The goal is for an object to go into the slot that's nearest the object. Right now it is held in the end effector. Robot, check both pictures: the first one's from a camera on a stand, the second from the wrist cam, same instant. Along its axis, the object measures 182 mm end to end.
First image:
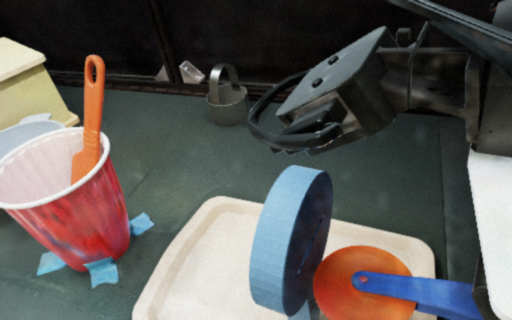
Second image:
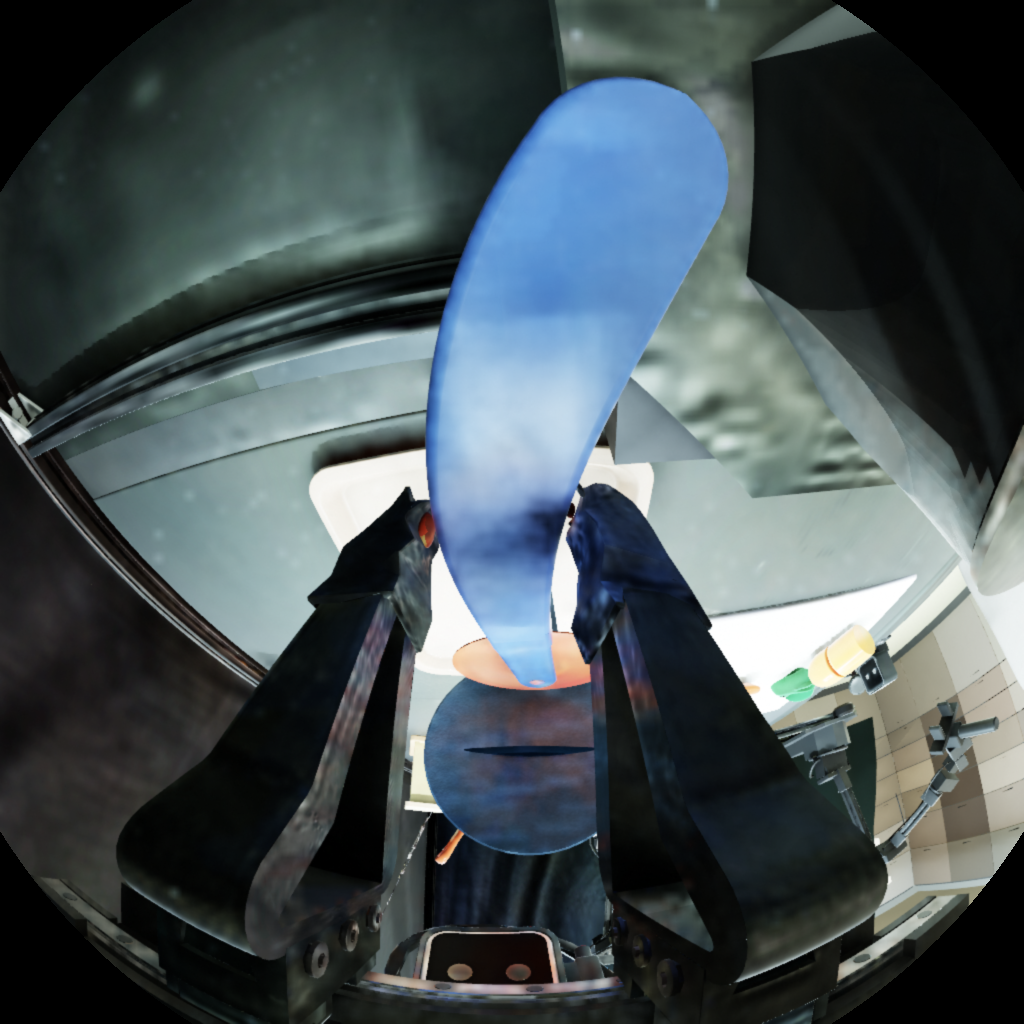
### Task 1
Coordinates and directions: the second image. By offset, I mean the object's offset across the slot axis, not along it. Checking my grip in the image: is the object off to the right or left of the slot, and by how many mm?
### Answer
Right, 2.1 mm

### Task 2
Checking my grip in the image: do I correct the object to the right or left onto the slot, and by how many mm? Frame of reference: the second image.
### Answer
Left, 2.1 mm

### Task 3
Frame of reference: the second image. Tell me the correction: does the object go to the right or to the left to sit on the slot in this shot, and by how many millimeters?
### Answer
To the left, 2.1 millimeters

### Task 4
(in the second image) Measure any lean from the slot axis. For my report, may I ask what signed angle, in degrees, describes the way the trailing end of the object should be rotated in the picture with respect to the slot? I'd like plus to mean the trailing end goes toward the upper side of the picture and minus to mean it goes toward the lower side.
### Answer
+2°

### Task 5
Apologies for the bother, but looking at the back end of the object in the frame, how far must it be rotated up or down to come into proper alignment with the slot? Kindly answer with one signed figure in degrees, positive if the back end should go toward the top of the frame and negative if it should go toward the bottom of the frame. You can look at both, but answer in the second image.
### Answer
+2°

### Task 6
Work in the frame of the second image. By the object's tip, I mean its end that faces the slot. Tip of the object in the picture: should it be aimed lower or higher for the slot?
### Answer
lower

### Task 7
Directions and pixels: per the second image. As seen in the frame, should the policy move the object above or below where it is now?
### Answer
Below
